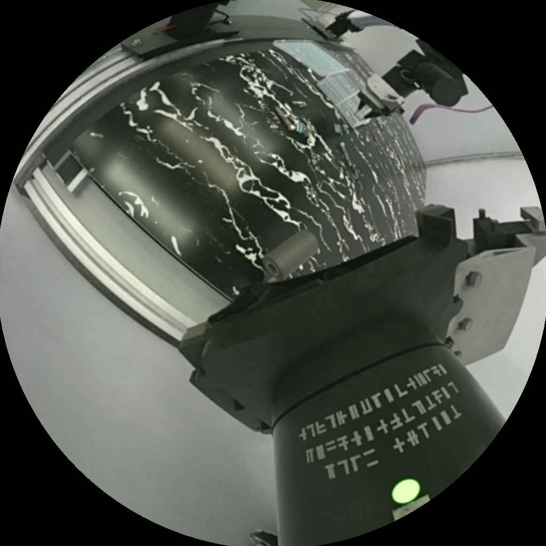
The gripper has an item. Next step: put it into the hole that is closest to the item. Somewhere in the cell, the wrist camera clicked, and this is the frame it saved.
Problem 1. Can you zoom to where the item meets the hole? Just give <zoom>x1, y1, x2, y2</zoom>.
<zoom>250, 220, 350, 320</zoom>
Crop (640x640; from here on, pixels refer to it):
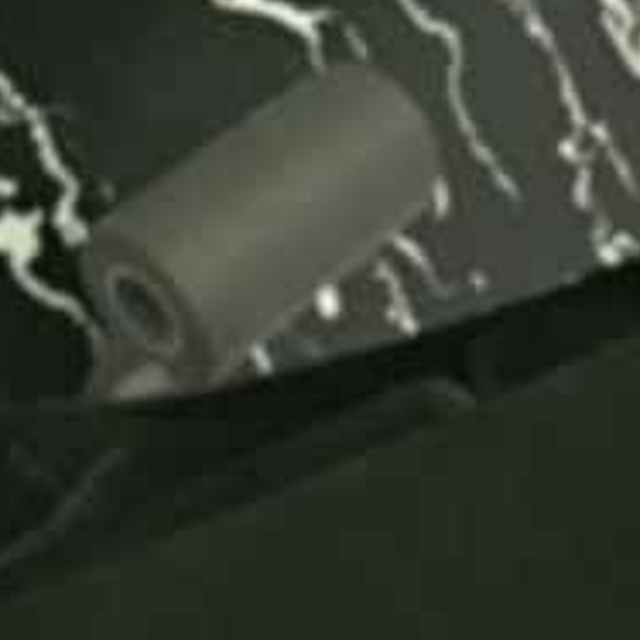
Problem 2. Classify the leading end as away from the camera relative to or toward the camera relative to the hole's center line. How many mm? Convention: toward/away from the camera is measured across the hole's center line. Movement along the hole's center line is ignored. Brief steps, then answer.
Leading end at (164, 379), hole at (143, 311)
Gap along the axis ≈ 4.5 mm
Pushed straight in, it lands at (189, 359)
Its miss has a component of 6.8 px toward the camera
Scale that way ≈ 3.21 px/mm
Offset = 6.8 / 3.21 = 2.1 mm
Final answer: Toward, 2.1 mm
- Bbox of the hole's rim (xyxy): [112, 272, 175, 349]
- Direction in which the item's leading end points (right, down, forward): [0.72, -0.57, 0.40]
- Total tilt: 1 degree
